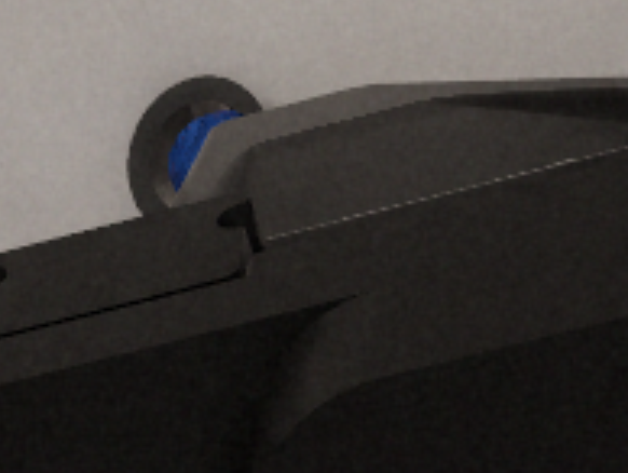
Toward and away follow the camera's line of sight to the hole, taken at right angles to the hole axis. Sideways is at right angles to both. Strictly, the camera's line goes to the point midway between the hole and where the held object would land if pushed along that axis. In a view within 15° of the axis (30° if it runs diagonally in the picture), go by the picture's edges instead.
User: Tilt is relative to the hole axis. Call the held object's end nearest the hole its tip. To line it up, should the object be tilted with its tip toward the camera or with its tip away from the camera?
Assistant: Tilt it 13° with its tip toward the camera.
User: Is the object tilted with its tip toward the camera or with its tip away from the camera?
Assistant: It's tilted 13° with its tip away from the camera.
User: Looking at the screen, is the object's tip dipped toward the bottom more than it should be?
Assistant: No
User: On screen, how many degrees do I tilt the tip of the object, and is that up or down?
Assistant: 7°, down
